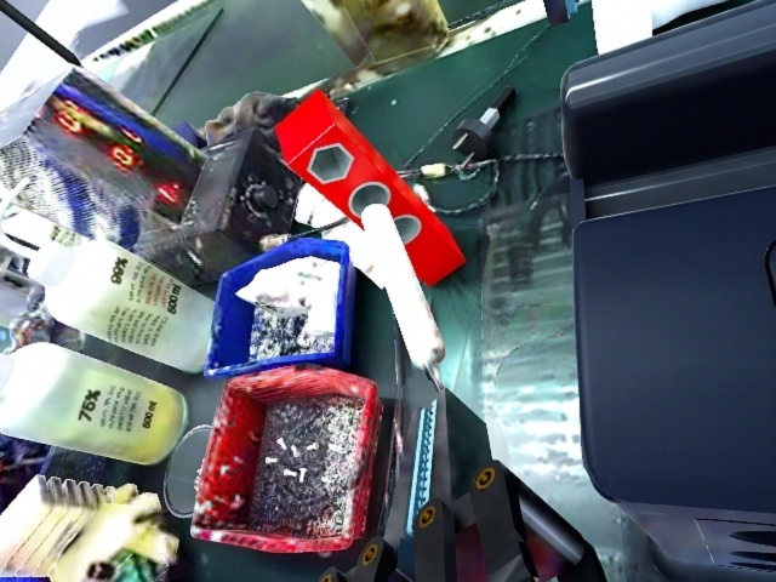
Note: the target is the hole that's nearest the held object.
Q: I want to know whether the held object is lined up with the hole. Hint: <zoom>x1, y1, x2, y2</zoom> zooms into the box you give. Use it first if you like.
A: <zoom>320, 150, 480, 310</zoom>
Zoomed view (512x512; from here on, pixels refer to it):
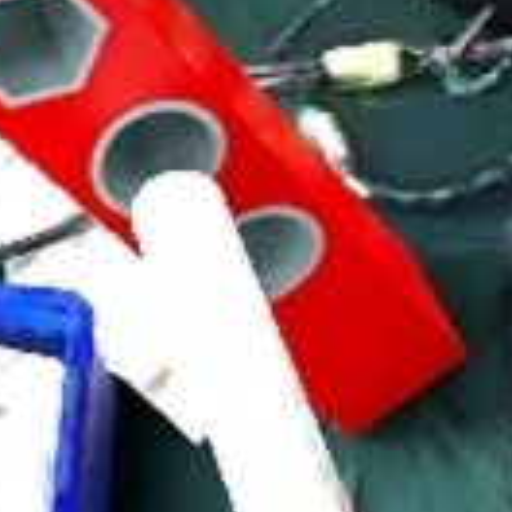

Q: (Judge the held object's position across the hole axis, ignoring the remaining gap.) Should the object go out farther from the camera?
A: Yes

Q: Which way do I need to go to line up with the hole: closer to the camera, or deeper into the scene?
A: Deeper into the scene.

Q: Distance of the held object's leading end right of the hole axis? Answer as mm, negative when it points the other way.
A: -0.6

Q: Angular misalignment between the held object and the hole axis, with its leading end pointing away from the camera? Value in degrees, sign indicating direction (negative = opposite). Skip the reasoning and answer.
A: 1
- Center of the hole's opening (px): (158, 161)
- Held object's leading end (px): (171, 199)
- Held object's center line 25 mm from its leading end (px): (207, 290)
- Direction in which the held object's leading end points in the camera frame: [-0.27, -0.72, 0.64]
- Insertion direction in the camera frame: [-0.30, -0.72, 0.62]
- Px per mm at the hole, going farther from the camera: 4.1
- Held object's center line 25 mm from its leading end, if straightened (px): (212, 290)
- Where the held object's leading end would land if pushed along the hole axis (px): (150, 152)
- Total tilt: 2 degrees
